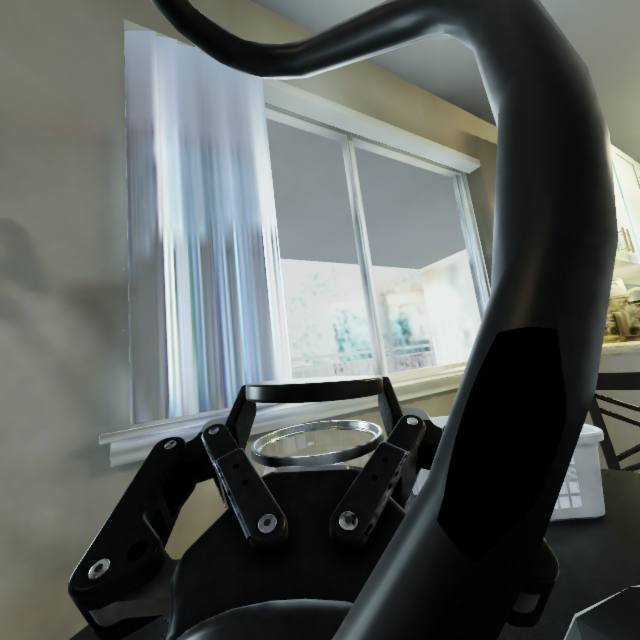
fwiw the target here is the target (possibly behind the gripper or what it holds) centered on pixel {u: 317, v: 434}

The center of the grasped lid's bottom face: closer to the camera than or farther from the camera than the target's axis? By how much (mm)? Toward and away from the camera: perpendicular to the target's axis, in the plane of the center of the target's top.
Hard to tell from this view: probably between 1 mm farther and 12 mm farther. I'd look again from closer, or from another side.
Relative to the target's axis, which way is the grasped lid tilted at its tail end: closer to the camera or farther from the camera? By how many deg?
1 deg farther
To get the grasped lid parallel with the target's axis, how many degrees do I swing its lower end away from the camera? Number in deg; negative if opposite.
1
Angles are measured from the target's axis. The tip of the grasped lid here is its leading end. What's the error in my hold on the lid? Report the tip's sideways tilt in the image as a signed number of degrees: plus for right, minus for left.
-4°
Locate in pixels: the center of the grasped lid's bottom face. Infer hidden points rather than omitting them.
(315, 394)
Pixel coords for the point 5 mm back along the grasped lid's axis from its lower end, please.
(314, 386)
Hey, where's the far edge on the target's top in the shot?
(315, 421)
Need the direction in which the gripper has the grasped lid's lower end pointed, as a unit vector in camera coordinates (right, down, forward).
[0.06, 0.98, -0.17]
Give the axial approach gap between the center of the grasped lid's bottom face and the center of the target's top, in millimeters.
23
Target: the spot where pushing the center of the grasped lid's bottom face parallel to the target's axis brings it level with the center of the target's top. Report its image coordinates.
(319, 433)
